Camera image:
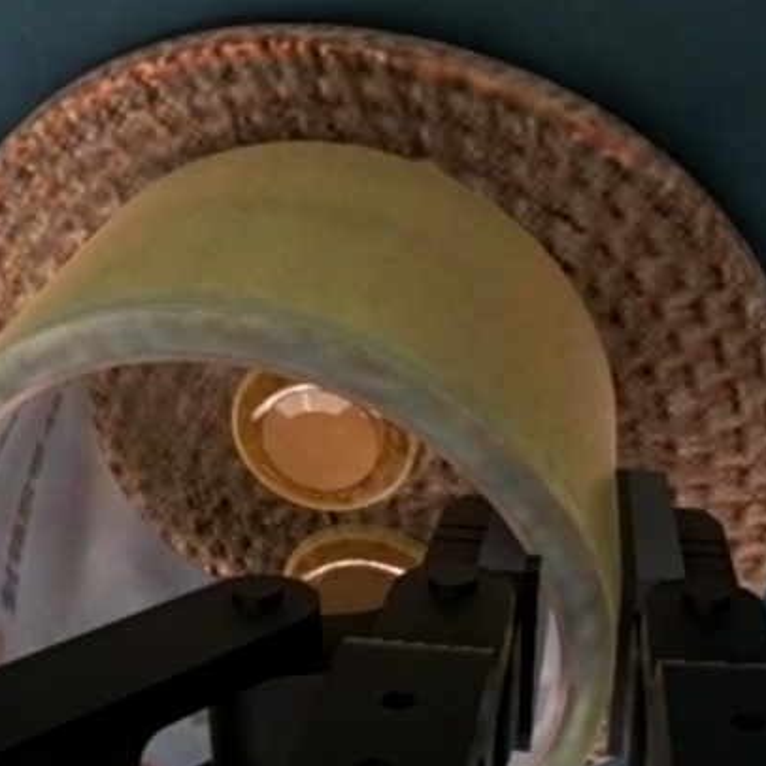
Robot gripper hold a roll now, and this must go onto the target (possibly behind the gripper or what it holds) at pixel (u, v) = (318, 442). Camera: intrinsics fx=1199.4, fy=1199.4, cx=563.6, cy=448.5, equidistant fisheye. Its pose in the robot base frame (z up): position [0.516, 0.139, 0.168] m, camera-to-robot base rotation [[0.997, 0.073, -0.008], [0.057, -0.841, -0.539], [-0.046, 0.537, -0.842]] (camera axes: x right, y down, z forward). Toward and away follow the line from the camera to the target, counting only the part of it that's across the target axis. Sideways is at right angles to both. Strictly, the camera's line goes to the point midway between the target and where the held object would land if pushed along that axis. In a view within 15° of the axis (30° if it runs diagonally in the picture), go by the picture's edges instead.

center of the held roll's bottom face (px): (322, 422)
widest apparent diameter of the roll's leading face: 575 px
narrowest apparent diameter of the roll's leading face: 487 px
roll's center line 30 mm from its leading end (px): (276, 538)
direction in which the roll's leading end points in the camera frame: [0.04, -0.53, 0.85]
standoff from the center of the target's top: 2 mm
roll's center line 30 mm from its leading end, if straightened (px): (274, 539)
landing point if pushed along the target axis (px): (324, 416)
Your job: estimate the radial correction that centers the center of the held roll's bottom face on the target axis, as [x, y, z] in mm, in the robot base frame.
[-1.2, -4.8, 0.0]
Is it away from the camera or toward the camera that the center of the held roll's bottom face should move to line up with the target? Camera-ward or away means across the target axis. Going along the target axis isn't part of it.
away
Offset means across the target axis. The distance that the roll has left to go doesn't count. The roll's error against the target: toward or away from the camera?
Toward
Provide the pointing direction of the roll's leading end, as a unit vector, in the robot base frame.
[-0.01, -0.01, -1.00]
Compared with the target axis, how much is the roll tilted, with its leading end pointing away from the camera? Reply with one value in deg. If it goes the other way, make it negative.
0
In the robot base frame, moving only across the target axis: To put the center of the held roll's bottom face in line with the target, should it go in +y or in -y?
-y
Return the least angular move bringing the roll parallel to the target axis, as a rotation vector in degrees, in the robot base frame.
[0, 0, 0]
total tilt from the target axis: 1°
